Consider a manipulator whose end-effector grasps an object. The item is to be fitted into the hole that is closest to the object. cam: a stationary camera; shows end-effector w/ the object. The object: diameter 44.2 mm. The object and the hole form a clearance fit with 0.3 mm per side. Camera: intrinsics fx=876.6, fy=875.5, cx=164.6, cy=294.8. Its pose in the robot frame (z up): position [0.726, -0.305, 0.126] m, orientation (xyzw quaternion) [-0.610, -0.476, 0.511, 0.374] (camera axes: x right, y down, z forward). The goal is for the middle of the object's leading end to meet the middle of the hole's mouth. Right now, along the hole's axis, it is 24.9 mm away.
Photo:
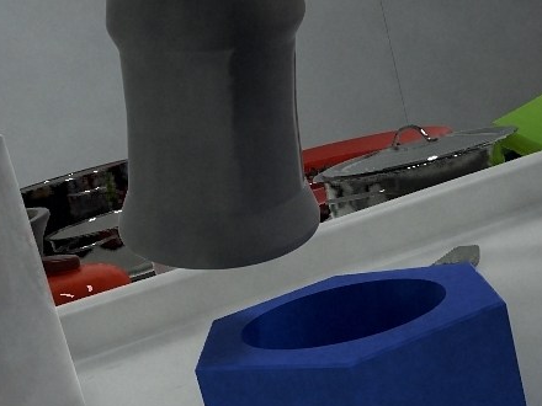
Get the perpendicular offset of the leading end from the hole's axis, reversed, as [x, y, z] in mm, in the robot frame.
[6.7, 20.4, 0.0]
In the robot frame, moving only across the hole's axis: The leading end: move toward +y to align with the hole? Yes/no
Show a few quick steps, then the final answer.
Move to the right ≈ 21.0 mm, along [0.11, 0.99, 0.00]
Move further from the camera ≈ -4.5 mm, along [-0.99, 0.11, 0.00]
y: 21.0 × 0.99 + -4.5 × 0.11 = 20.3 mm
Answer: Yes
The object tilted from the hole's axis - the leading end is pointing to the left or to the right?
Left
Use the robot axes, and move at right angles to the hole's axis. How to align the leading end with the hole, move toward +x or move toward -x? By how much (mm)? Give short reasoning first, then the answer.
Move to the right ≈ 21.0 mm, along [0.11, 0.99, 0.00]
Move further from the camera ≈ -4.5 mm, along [-0.99, 0.11, 0.00]
x: 21.0 × 0.11 + -4.5 × -0.99 = 6.8 mm
Answer: +x, 6.8 mm
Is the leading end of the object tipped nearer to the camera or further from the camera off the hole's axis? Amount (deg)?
Further, 17°
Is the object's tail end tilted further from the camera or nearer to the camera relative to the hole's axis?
Nearer
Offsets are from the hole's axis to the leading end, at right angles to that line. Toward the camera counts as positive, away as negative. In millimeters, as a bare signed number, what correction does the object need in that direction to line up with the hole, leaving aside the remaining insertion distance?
4.5
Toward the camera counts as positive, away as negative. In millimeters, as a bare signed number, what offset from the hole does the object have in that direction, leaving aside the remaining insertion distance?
-4.5
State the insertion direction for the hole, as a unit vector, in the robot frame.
[0.00, 0.00, -1.00]
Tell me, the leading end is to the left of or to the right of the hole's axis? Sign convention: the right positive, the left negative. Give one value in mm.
-21.0
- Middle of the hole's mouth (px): (340, 311)
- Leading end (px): (218, 224)
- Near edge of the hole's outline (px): (353, 340)
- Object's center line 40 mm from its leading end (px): (206, 42)
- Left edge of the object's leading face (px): (119, 232)
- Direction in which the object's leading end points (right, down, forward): [0.09, 0.86, 0.49]
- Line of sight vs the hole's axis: 75°
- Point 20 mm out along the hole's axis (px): (319, 224)
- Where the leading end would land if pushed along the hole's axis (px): (246, 329)
